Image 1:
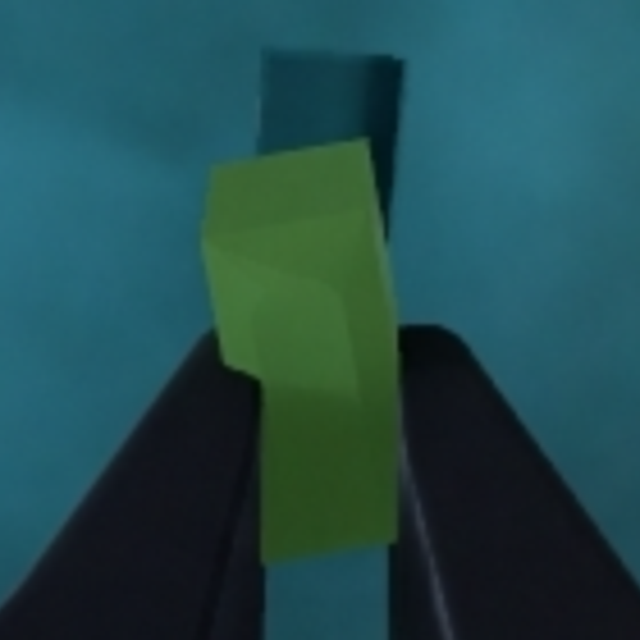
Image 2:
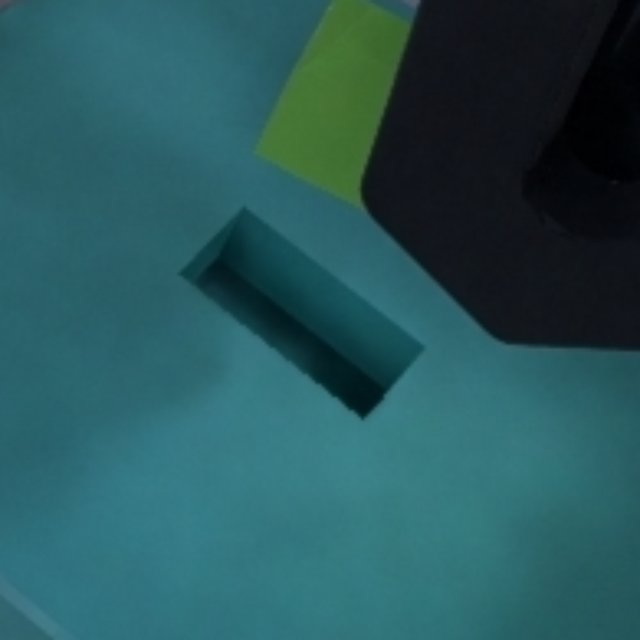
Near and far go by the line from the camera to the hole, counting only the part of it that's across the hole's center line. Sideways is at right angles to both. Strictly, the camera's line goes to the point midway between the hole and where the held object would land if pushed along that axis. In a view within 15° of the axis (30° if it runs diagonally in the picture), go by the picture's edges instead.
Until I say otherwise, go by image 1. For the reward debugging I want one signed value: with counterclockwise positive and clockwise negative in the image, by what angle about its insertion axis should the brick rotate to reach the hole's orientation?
-15°

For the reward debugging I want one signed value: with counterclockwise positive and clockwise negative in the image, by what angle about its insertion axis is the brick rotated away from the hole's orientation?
15°
